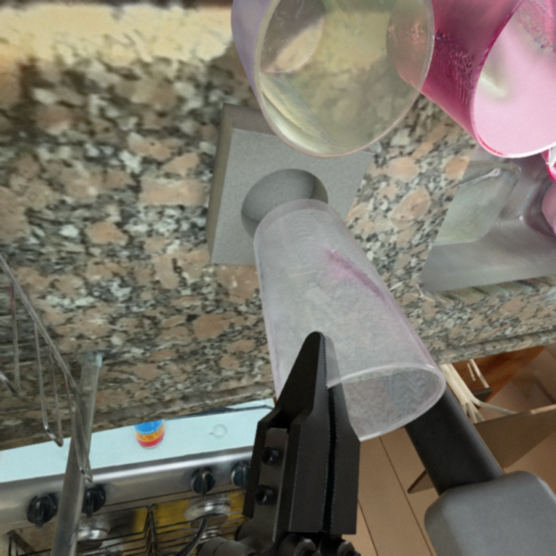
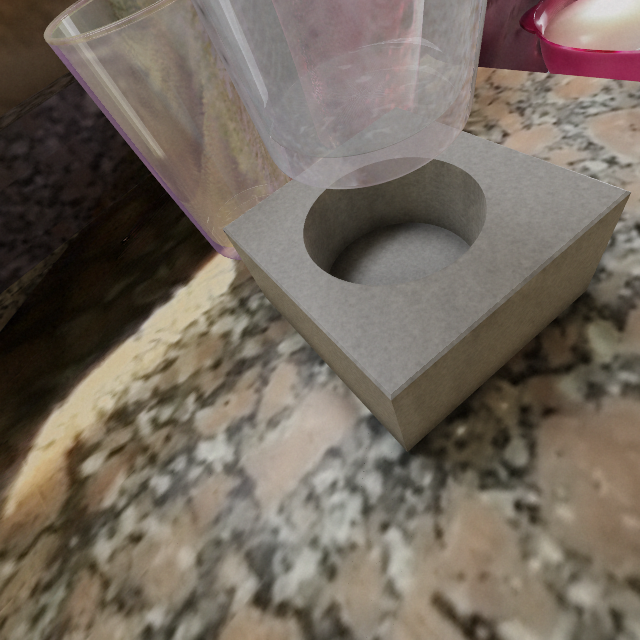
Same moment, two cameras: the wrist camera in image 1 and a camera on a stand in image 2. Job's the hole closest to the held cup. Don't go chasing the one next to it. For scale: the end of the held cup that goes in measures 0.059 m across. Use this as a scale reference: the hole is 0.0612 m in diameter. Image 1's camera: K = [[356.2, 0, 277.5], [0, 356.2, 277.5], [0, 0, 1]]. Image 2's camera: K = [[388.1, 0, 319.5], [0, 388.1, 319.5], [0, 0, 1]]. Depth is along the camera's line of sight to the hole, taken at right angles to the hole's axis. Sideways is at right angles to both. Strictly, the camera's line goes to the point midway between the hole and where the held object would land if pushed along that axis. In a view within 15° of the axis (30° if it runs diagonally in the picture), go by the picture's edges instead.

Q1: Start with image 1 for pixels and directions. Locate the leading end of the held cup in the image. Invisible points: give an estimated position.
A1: (297, 235)

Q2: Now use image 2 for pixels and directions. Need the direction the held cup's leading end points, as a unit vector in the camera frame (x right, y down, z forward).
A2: [0.26, 0.50, 0.82]

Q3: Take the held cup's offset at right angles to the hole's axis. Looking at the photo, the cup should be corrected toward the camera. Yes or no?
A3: Yes

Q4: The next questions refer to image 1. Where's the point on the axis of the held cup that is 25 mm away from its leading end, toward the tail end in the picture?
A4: (307, 263)

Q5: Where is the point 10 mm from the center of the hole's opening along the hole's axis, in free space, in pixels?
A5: (289, 219)

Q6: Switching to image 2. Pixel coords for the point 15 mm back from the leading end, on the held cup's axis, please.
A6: (355, 66)

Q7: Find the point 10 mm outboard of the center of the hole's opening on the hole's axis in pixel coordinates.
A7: (385, 190)

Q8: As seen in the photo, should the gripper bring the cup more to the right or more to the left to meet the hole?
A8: It should bring it more to the right.

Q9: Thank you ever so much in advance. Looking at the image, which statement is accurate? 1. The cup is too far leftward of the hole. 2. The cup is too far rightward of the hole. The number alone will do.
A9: 1

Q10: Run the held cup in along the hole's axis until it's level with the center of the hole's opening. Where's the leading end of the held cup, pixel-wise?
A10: (381, 213)

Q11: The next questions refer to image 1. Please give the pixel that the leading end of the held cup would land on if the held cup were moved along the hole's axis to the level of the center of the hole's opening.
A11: (284, 208)

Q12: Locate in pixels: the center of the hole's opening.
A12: (285, 211)

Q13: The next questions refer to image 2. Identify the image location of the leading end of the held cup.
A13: (365, 123)

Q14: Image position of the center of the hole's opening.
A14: (389, 214)

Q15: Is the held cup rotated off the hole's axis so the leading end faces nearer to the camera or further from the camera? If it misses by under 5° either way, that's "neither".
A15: neither

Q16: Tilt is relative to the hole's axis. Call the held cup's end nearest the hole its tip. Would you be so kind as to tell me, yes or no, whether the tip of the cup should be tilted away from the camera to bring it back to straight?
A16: No

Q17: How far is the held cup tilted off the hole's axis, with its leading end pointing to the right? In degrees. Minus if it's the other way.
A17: 0

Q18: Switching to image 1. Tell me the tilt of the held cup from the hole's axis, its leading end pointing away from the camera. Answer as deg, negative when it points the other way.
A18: -1
